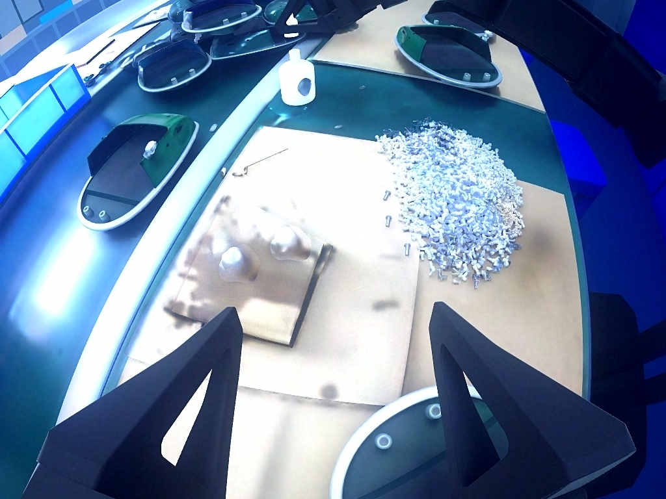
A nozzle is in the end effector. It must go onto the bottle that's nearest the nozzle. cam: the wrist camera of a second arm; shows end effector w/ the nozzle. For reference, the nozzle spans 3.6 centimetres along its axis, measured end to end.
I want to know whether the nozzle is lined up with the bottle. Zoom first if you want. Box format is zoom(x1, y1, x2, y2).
zoom(240, 0, 340, 100)
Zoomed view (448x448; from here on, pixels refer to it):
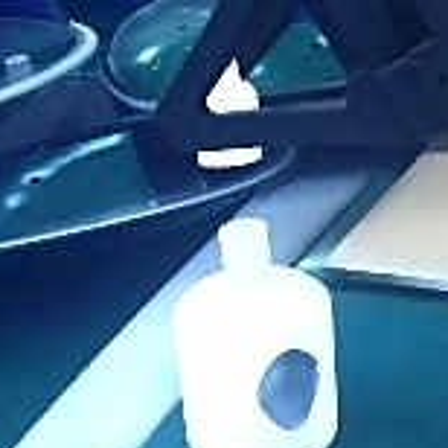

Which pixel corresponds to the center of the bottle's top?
(242, 227)

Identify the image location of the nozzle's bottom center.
(229, 158)

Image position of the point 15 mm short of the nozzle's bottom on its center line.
(225, 107)

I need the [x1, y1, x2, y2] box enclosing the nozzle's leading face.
[197, 150, 261, 166]

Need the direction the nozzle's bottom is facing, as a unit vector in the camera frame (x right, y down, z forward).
[0.02, 0.59, 0.81]

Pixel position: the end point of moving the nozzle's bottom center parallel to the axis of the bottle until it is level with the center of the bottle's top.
(238, 230)

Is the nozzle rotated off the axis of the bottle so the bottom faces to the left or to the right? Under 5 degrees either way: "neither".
neither

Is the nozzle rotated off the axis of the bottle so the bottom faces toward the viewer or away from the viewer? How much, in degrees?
toward, 5 degrees

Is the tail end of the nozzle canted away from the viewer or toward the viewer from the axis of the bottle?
away

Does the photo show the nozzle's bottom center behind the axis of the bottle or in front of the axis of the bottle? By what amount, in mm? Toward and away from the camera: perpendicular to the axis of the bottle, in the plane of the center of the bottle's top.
Unclear from this view: somewhere between 4.0 mm in front and 6.0 mm behind. I'd look again from closer, or from another side.
